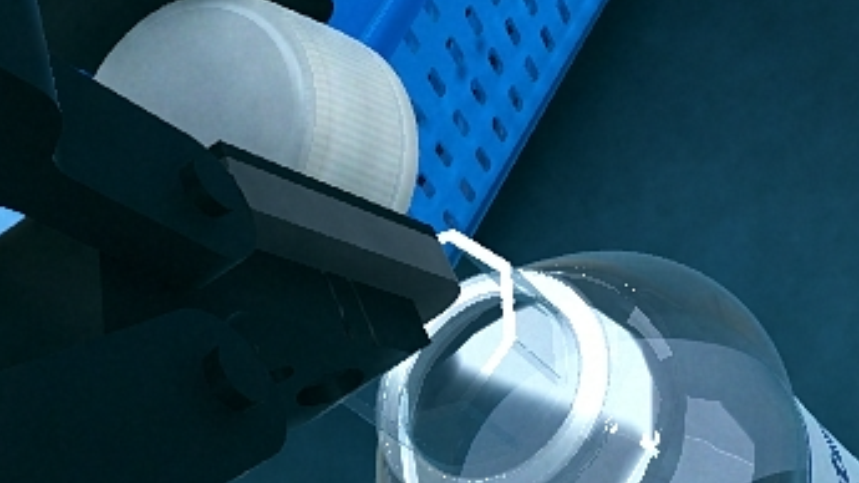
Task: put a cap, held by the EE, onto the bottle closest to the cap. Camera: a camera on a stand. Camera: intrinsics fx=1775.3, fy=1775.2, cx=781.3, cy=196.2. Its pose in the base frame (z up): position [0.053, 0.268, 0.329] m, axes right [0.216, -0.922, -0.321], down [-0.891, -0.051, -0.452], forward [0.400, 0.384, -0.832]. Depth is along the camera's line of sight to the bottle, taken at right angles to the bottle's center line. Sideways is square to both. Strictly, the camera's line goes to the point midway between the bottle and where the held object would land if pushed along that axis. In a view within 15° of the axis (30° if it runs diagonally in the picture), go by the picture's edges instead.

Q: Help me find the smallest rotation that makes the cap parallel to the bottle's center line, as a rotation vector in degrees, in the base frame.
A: [0, 13, 0]

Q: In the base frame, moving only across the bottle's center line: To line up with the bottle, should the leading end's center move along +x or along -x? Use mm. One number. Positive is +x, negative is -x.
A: -5

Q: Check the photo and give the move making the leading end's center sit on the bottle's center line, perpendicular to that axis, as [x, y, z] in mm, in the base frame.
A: [-5.3, -1.0, 0.0]

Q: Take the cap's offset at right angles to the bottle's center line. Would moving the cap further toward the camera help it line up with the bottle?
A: Yes

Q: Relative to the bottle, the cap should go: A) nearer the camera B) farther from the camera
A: A

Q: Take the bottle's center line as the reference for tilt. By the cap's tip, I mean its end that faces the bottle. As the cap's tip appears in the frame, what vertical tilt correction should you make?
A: Tip tilted down
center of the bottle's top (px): (420, 329)
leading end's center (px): (292, 174)
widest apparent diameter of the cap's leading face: 298 px
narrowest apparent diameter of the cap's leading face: 237 px
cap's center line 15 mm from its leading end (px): (197, 136)
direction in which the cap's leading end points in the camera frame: [0.36, 0.23, 0.90]
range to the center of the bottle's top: 21.0 cm
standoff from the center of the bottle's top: 28 mm
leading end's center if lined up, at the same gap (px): (284, 220)
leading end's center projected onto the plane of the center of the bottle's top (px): (426, 287)
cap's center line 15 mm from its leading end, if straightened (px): (207, 103)
